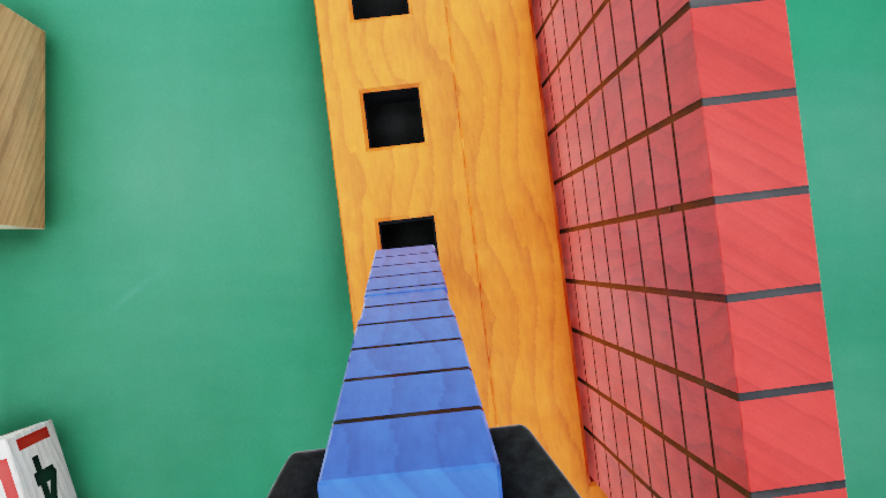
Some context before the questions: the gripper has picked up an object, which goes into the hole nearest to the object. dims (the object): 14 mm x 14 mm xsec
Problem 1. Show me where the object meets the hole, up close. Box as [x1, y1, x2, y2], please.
[300, 190, 520, 410]
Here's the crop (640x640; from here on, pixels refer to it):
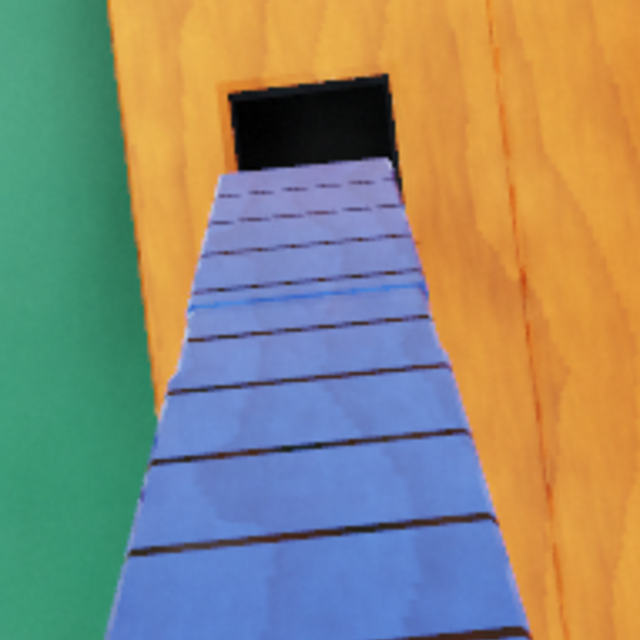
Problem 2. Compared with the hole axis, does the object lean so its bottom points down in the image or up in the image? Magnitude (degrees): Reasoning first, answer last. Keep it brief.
Bottom at (312, 250)
50 mm back along its center line: (317, 375)
If it were straight, that would be at (311, 263)
The difference has a component of 113.2 px down in the image
At about 16.16 px/mm, that's 113.2 / 16.16 = 7.0 mm
Its back end leans asin(7.0 / 50) = 8° that way, so its bottom points up in the image
Answer: Up, 8°
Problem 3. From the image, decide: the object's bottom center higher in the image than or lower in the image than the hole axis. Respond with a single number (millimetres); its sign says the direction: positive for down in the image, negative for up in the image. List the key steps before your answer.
Bottom at (312, 250), hole at (318, 163)
Gap along the axis ≈ 33.0 mm
Pushed straight in, it lands at (313, 244)
Its miss has a component of 81.4 px down in the image
Scale that way ≈ 10.54 px/mm
Offset = 81.4 / 10.54 = 7.7 mm
Answer: 7.7
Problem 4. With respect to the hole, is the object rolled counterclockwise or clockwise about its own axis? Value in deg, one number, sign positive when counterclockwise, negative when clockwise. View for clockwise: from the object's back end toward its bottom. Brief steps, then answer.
Across its bottom, its midline runs from (227, 258) to (398, 241)
Matched to the hole, that would run from (227, 260) to (397, 240)
So it's rolled about 1° clockwise
Answer: -1
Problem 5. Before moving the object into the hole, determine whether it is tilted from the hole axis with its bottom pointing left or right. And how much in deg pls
0°
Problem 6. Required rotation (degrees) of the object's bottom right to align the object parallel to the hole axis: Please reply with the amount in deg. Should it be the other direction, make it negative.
0
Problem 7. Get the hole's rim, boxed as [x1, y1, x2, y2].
[221, 67, 414, 259]
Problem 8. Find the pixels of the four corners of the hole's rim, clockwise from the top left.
(221, 87), (393, 67), (414, 238), (242, 259)
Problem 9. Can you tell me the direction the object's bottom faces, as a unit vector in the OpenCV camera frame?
[-0.05, -0.12, 0.99]
